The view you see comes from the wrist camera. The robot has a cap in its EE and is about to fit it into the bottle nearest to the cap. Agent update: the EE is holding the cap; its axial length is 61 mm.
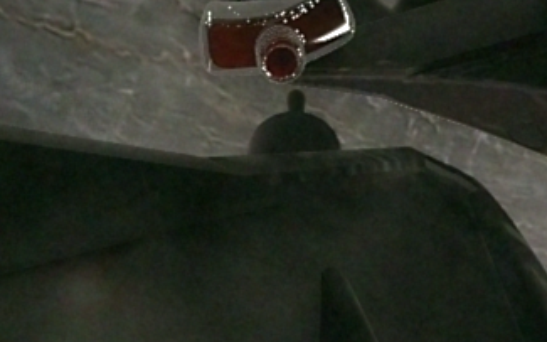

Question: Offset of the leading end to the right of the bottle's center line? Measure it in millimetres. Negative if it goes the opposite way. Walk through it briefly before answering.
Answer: Leading end at (296, 95), bottle at (281, 62)
Gap along the axis ≈ 21.0 mm
Pushed straight in, it lands at (288, 61)
Its miss has a component of 7.2 px right
Scale that way ≈ 4.25 px/mm
Offset = 7.2 / 4.25 = 1.7 mm
Final answer: 1.7
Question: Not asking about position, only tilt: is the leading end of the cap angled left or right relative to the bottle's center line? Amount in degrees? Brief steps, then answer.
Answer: Leading end at (296, 95)
20 mm back along its center line: (294, 140)
If it were straight, that would be at (305, 140)
The difference has a component of 11.0 px left
At about 5.89 px/mm, that's 11.0 / 5.89 = 1.9 mm
Its tail end leans asin(1.9 / 20) = 5° that way, so its leading end points right
Final answer: Right, 5°
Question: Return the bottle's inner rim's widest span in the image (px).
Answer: 31 px
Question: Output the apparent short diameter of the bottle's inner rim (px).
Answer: 30 px
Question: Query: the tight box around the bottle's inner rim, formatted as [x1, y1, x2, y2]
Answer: [266, 47, 296, 77]
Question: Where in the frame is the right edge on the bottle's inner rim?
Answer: (296, 59)
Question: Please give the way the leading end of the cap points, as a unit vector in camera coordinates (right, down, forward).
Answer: [0.01, -0.48, 0.88]
